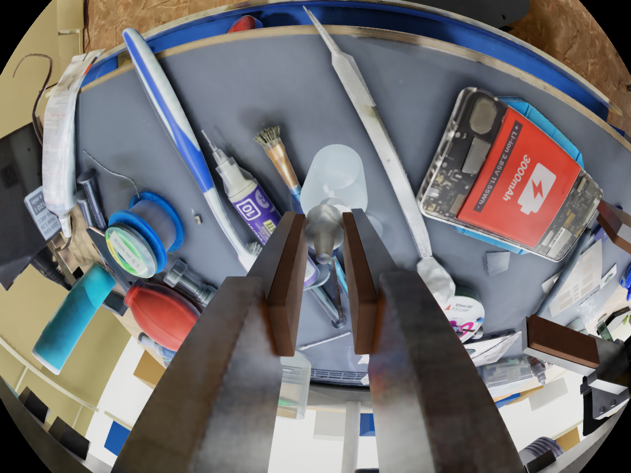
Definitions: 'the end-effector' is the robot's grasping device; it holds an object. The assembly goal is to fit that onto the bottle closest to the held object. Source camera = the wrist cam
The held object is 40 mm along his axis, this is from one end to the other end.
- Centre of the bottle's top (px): (338, 216)
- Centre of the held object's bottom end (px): (324, 220)
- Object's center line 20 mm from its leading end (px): (323, 259)
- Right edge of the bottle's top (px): (351, 217)
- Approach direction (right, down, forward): [0.11, -0.60, 0.79]
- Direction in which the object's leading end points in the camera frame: [0.05, -0.59, 0.80]
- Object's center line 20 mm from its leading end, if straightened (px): (319, 259)
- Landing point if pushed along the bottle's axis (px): (325, 215)
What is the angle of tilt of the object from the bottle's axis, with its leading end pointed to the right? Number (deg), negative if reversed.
-3
